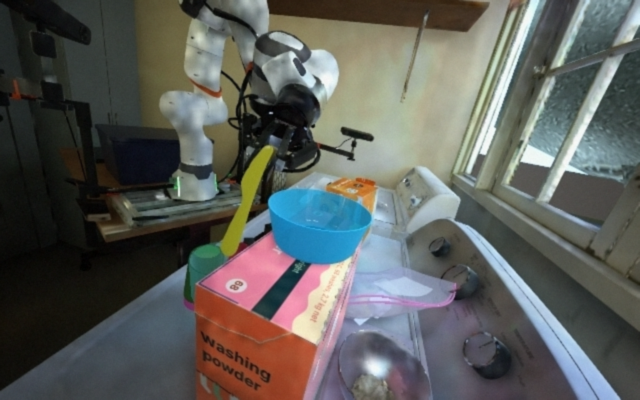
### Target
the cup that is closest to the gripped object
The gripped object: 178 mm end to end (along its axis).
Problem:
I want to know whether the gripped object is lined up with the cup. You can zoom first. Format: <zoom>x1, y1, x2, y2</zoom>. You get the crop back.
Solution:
<zoom>160, 200, 280, 320</zoom>
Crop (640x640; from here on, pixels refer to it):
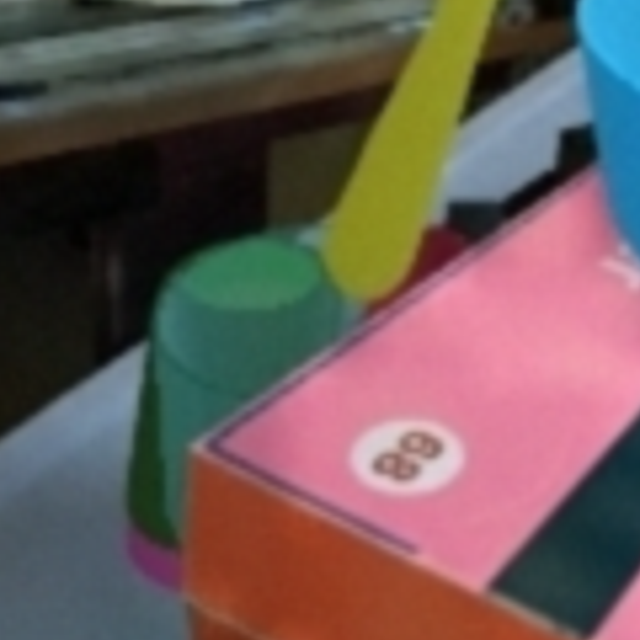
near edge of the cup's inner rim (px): [321, 400]

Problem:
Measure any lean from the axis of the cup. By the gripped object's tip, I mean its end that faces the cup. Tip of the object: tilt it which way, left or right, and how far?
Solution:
15° to the right
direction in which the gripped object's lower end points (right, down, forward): [-0.37, 0.92, 0.14]
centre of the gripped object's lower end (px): [356, 299]
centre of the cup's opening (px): [327, 305]
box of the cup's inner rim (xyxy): [159, 228, 481, 400]
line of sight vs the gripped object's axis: 63°
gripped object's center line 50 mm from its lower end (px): [414, 140]
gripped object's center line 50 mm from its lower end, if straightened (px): [365, 142]

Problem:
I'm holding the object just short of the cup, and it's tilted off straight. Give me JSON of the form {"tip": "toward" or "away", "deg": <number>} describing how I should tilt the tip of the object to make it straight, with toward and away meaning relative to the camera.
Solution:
{"tip": "away", "deg": 6}
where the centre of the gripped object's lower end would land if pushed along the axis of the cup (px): [356, 305]
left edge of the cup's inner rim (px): [161, 311]
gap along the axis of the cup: 2.0 mm
